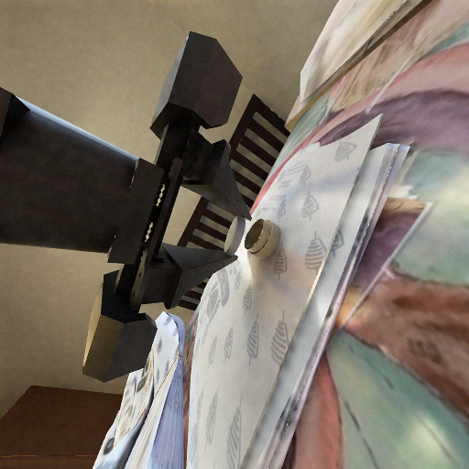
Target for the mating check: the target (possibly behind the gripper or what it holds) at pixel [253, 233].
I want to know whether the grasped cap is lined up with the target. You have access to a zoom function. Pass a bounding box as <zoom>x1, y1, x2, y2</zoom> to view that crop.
<zoom>190, 180, 290, 280</zoom>
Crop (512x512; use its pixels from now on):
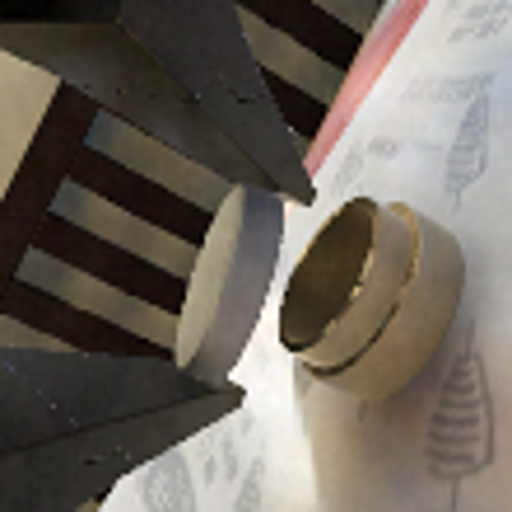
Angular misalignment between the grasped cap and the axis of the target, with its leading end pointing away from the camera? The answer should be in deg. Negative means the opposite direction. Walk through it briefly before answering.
If it were straight, the grasped cap would be seen about 72° from end-on
It's seen about 78° from end-on
Its back end leans 78 - 72 = 6° farther from the camera, so its leading end points closer to the camera
=> -6
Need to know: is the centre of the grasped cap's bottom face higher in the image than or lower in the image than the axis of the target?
lower
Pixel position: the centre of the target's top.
[324, 273]
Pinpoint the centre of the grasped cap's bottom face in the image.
[246, 289]
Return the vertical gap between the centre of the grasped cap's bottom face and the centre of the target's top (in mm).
10.5 mm
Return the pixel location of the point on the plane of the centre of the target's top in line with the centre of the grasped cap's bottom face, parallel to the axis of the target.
[289, 311]
